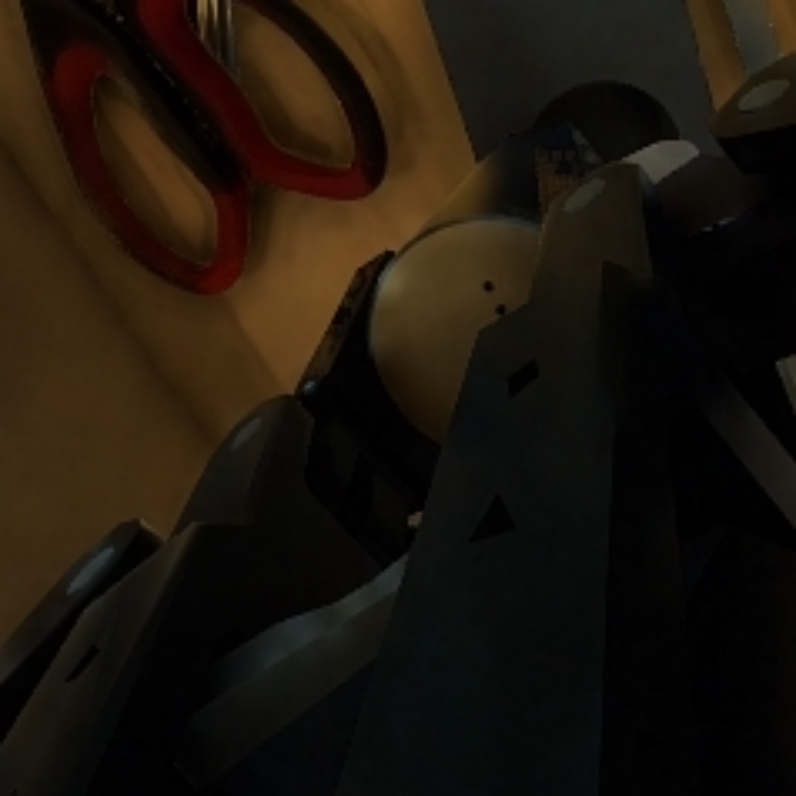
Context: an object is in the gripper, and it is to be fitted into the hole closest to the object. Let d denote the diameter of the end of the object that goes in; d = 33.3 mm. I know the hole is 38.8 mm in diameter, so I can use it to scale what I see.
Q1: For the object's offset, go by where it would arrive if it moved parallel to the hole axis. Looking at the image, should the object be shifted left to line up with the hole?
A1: No
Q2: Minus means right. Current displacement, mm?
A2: 17.0 mm
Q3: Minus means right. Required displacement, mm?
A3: -17.0 mm
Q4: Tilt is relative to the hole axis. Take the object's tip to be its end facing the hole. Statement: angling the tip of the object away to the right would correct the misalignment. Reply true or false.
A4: false
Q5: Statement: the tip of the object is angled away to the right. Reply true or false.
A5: true
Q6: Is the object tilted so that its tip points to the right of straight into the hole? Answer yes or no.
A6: yes
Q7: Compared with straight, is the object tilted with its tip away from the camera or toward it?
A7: It's tilted with its tip away from the camera.
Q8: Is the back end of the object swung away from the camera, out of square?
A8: No
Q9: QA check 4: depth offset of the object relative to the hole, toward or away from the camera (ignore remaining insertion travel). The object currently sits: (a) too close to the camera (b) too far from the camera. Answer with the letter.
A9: b
